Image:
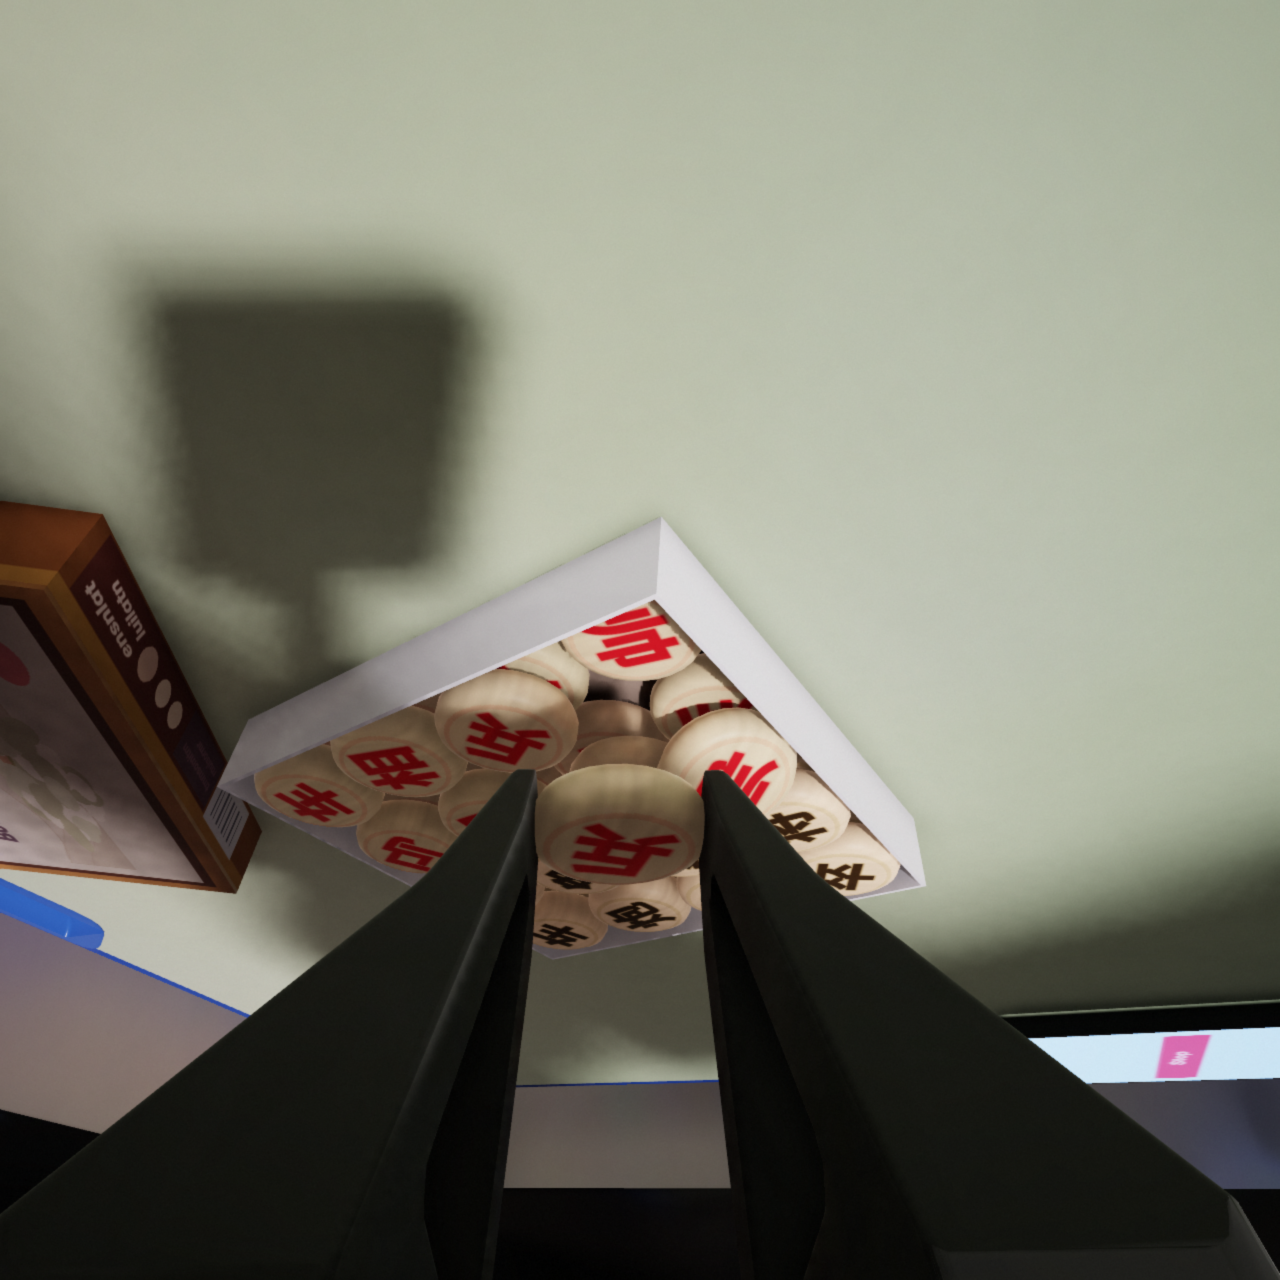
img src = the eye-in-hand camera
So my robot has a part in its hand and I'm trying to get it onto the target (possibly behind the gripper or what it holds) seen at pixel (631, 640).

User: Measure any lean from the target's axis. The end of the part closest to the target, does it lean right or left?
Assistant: It leans left.
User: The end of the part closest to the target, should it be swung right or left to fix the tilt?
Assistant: It should be swung right.
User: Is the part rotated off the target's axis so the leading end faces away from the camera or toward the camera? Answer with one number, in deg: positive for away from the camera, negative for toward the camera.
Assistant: 1.0
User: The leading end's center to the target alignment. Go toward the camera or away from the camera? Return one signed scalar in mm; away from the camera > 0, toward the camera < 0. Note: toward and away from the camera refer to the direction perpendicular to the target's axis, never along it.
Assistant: -4.3
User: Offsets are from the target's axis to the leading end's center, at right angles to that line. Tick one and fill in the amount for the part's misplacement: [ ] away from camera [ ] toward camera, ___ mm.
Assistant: Away from camera, 4.3 mm
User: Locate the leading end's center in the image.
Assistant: (619, 803)
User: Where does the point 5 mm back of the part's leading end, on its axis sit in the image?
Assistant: (619, 833)
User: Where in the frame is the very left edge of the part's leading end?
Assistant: (535, 801)
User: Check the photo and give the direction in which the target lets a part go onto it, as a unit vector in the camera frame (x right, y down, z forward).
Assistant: [0.06, -0.75, 0.66]
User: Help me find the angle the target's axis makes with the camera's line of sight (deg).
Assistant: 49.0 degrees
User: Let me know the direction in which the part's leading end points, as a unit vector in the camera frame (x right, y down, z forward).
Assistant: [-0.02, -0.74, 0.67]
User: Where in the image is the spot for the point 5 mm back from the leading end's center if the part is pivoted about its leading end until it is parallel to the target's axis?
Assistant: (616, 833)
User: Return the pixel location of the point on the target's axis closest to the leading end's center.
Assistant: (617, 788)
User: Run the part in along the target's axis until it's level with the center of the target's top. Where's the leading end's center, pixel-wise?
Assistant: (632, 656)
